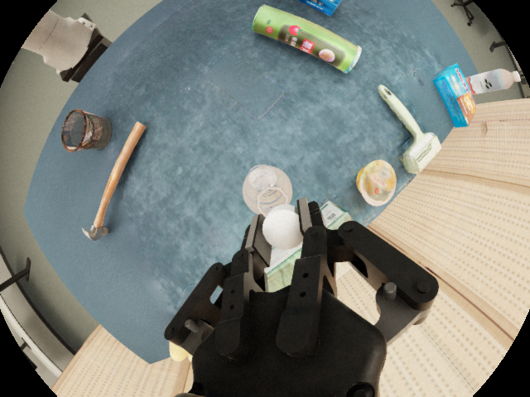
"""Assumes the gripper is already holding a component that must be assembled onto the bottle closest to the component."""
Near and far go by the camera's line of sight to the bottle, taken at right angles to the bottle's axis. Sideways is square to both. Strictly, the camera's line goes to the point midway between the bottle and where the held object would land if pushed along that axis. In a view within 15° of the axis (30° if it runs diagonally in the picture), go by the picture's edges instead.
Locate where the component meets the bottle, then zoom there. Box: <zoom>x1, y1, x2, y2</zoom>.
<zoom>220, 150, 340, 270</zoom>
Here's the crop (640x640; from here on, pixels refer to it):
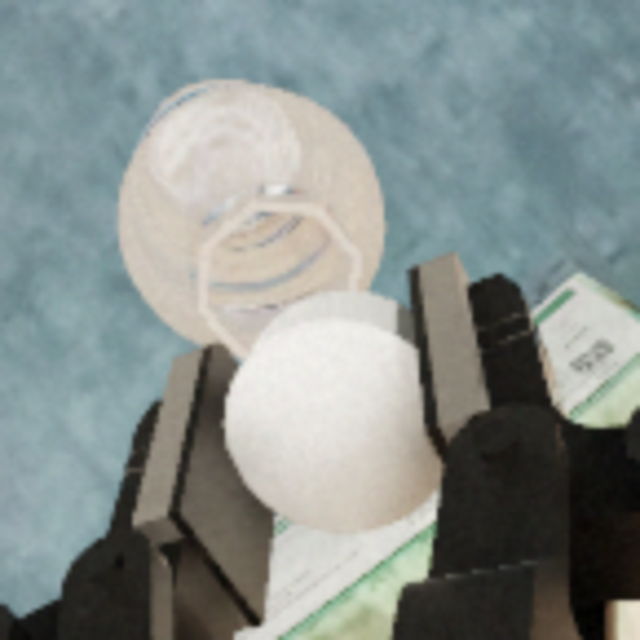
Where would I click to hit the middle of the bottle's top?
[279, 282]
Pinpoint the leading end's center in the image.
[350, 394]
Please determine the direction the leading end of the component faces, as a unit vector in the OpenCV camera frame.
[0.22, -0.25, 0.94]
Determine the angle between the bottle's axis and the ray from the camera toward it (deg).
13.1
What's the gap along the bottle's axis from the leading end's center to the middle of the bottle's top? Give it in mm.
Unclear from nearly end-on: roughly 0 to 11 mm. A side view would help.
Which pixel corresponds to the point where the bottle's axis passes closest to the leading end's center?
[284, 295]
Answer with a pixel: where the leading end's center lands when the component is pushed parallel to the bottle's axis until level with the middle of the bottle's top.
[341, 377]
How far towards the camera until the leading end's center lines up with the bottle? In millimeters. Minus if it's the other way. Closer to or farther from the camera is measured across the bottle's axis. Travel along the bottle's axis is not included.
17
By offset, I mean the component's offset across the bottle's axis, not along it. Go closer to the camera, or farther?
Closer.
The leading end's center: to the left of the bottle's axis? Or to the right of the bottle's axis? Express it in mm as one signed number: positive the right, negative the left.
2
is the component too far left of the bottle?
no
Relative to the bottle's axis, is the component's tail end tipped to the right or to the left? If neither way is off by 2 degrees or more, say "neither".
left
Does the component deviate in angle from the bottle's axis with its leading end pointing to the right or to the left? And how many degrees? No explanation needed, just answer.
15.7 degrees right
